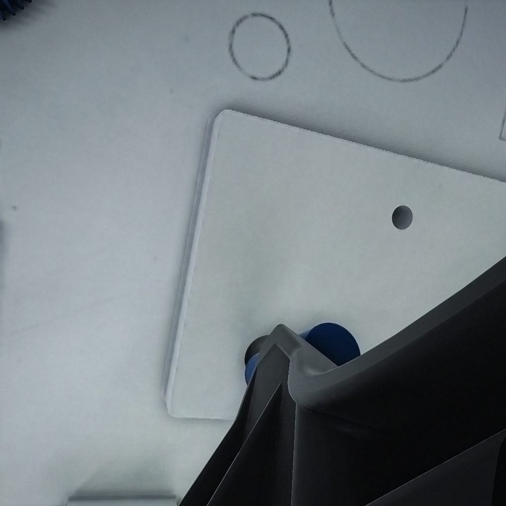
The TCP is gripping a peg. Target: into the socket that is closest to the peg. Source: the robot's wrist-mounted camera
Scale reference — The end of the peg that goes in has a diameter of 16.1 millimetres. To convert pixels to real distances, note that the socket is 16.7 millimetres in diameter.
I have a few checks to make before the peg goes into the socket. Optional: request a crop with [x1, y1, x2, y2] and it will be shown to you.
[130, 226, 410, 506]
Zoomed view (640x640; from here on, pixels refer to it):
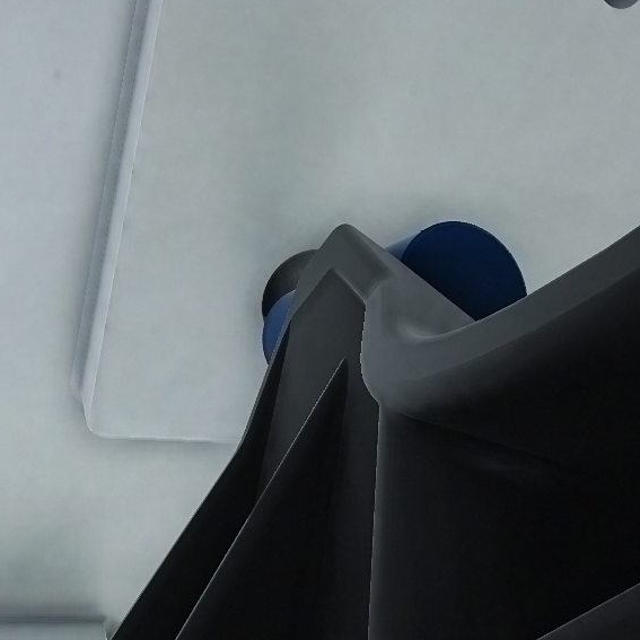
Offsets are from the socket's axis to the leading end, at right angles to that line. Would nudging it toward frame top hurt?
No
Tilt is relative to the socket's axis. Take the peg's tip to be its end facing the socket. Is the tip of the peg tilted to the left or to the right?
The tip is tilted to the left.
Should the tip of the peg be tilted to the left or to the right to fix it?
The tip should be tilted to the right.
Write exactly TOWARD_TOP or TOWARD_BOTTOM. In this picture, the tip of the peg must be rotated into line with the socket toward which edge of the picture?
TOWARD_TOP
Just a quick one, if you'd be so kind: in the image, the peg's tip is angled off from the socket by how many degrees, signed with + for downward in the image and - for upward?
+28°
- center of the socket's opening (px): (314, 301)
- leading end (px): (311, 341)
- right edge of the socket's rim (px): (364, 296)
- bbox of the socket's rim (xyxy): [262, 249, 363, 353]
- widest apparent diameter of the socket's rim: 108 px
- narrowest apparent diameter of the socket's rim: 96 px
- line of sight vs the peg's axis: 21°
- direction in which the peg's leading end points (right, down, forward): [-0.31, 0.36, 0.88]
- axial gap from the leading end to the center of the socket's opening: 0.44 cm
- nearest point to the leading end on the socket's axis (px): (323, 311)
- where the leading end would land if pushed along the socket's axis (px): (302, 330)
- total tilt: 28°
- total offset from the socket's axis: 0.49 cm
